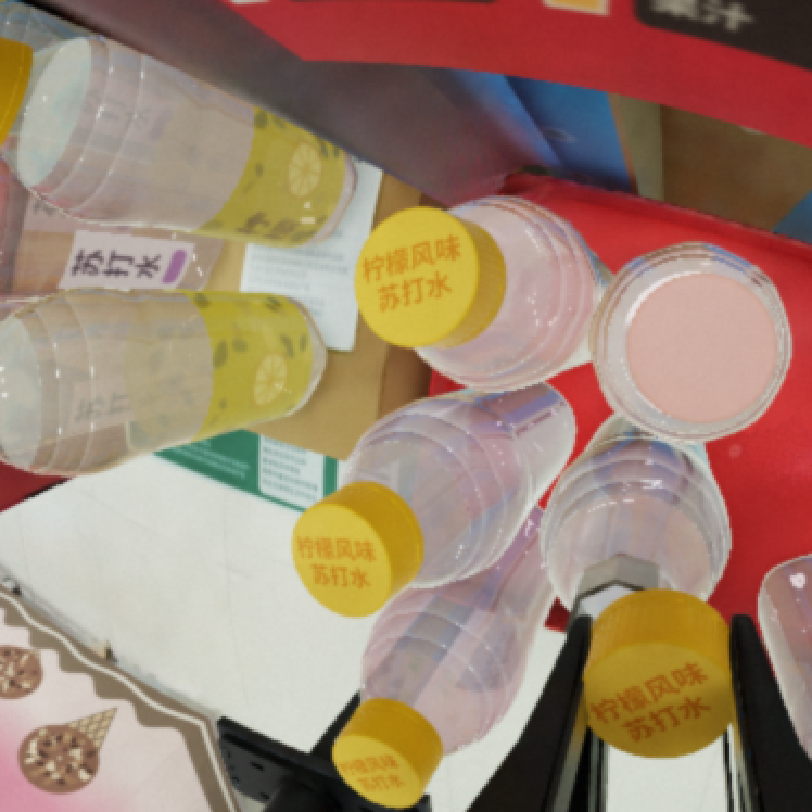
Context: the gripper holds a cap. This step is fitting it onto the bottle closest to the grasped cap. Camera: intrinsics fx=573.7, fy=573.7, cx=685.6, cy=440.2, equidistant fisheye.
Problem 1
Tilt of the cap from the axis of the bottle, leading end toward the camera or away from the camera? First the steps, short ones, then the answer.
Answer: Leading end at (660, 651)
10 mm back along its center line: (658, 679)
If it were straight, that would be at (659, 677)
The difference has a component of 2.1 px away from the camera
At about 4.03 px/mm, that's 2.1 / 4.03 = 0.5 mm
Its back end leans asin(0.5 / 10) = 3° that way, so its leading end points toward the camera
Answer: Toward
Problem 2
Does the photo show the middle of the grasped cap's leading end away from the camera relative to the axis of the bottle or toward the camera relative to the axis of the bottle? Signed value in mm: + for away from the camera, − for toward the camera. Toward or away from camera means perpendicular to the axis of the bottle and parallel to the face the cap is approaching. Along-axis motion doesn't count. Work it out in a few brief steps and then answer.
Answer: Leading end at (660, 651), bottle at (620, 630)
Gap along the axis ≈ 7.4 mm
Pushed straight on, it lands at (660, 634)
Its miss has a component of 0.4 px away from the camera
Scale that way ≈ 3.77 px/mm
Offset = 0.4 / 3.77 = 0.1 mm
Answer: +0.1
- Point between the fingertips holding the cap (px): (659, 635)
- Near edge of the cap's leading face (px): (667, 588)
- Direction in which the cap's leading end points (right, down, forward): [-0.01, -0.23, 0.97]
